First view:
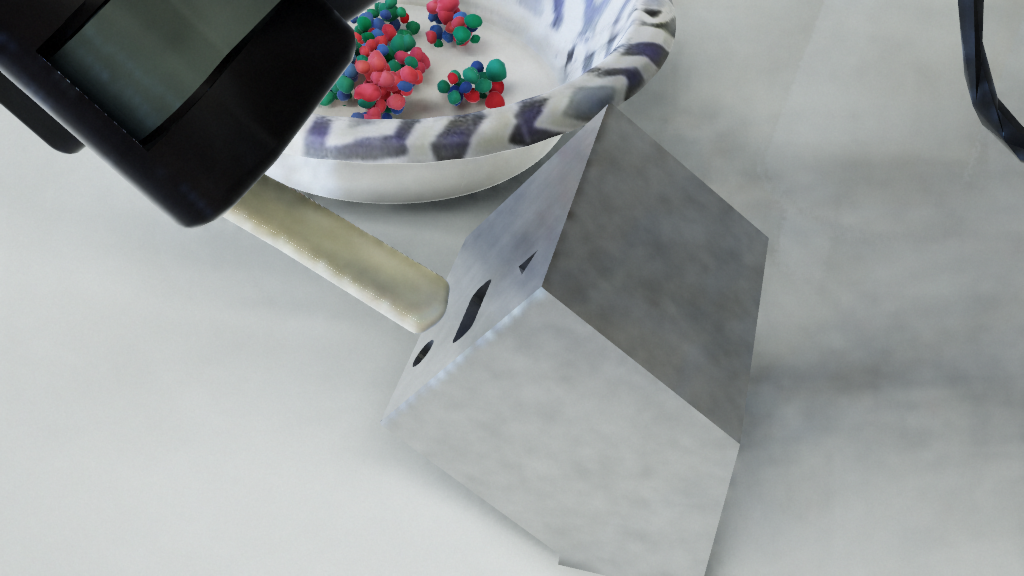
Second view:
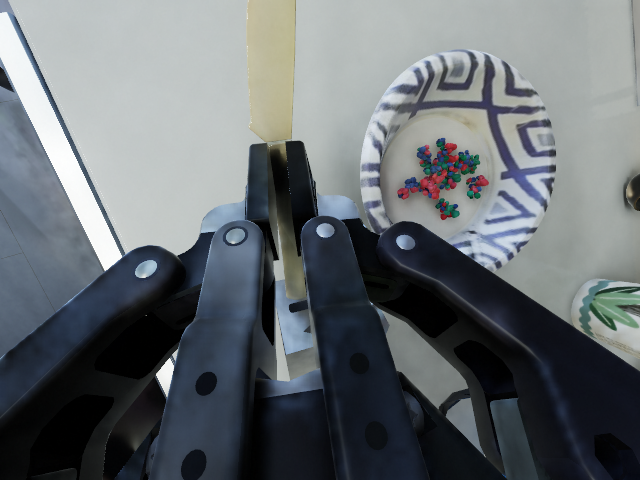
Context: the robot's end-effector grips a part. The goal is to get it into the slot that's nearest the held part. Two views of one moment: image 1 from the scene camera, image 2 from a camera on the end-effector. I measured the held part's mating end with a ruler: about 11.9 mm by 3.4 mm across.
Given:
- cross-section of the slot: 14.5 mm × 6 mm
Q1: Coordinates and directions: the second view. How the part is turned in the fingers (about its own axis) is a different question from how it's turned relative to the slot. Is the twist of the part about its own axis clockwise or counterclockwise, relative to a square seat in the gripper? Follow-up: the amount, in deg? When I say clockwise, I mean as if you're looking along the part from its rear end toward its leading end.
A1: 1° clockwise
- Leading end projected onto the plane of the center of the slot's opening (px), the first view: (459,325)
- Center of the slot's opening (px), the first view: (472,310)
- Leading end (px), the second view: (297,298)
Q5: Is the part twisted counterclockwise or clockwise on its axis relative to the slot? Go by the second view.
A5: Clockwise
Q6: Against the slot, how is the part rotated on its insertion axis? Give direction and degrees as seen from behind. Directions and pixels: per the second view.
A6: Clockwise 11°
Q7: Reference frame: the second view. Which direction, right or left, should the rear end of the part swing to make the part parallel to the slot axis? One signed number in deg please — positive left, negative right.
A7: -1
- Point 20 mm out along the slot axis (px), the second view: (300,283)
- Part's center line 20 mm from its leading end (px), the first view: (342,251)
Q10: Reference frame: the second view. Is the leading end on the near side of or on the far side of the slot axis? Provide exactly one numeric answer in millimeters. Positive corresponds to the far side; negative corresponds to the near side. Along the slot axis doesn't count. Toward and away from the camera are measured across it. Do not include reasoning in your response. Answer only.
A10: 3
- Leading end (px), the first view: (444,313)
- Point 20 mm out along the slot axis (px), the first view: (378,238)
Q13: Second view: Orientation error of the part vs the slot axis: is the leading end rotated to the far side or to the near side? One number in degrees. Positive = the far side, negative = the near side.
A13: -9
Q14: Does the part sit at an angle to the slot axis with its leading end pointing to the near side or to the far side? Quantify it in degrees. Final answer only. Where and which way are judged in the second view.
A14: 9° to the near side
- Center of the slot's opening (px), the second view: (301,305)
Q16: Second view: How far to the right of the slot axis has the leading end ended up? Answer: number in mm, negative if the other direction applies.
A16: -2
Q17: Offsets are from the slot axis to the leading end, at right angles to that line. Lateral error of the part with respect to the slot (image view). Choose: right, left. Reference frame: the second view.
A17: Left
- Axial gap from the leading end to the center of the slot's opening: 3 mm
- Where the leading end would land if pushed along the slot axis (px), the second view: (298,301)
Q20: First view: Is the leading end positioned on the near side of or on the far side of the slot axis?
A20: Far side
